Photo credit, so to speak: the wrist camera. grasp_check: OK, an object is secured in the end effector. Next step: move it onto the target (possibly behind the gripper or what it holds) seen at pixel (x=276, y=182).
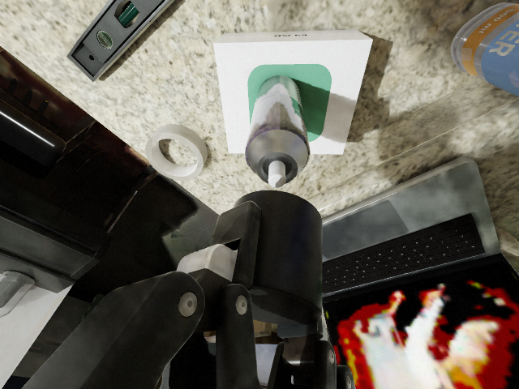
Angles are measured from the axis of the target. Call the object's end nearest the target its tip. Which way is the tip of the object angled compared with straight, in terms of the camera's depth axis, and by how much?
Toward the camera, 5°

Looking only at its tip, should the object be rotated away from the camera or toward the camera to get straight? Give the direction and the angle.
Away from the camera, 5°

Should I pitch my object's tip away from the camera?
Yes.

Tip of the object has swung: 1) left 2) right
2

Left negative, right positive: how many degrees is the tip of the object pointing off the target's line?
7°

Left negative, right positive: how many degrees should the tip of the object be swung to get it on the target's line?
-7°
